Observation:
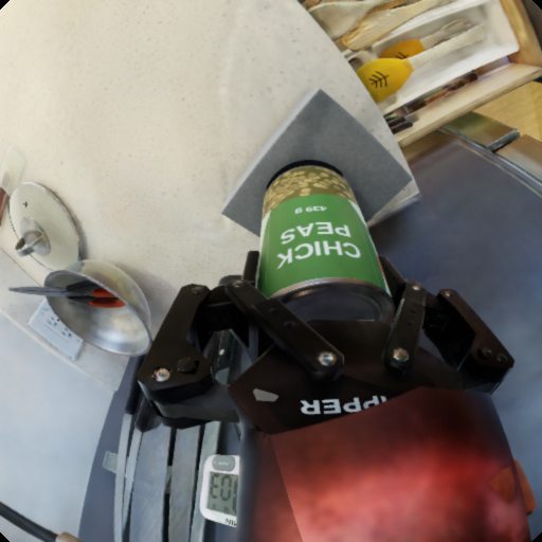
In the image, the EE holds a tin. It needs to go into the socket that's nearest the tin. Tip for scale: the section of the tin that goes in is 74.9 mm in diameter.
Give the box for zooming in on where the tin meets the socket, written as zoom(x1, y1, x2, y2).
zoom(180, 80, 440, 340)
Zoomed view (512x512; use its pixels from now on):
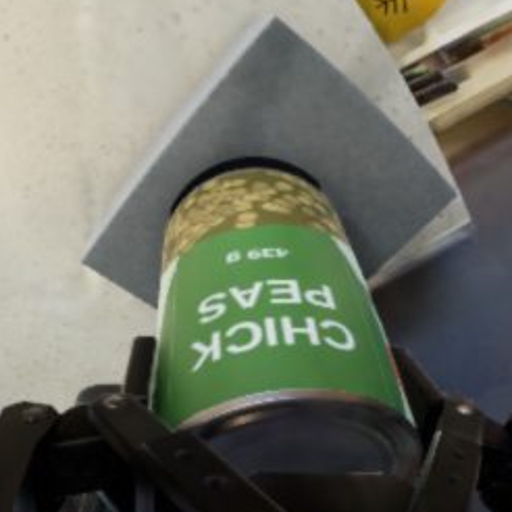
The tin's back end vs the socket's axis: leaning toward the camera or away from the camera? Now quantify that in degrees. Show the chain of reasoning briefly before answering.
Leading end at (254, 248)
50 mm back along its center line: (266, 330)
If it were straight, that would be at (265, 315)
The difference has a component of 14.8 px away from the camera
At about 2.41 px/mm, that's 14.8 / 2.41 = 6.1 mm
Its back end leans asin(6.1 / 50) = 7° that way, so its leading end points toward the camera
=> Away, 7°
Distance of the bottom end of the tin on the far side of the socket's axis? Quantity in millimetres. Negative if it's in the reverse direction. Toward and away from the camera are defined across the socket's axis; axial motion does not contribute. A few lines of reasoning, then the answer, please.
Leading end at (254, 248), socket at (253, 241)
Gap along the axis ≈ 7.3 mm
Pushed straight in, it lands at (252, 241)
Its miss has a component of 0.6 px toward the camera
Scale that way ≈ 2.08 px/mm
Offset = 0.6 / 2.08 = 0.3 mm
=> -0.3
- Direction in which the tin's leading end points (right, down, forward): [0.02, -0.74, 0.67]
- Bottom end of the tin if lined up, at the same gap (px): (255, 249)
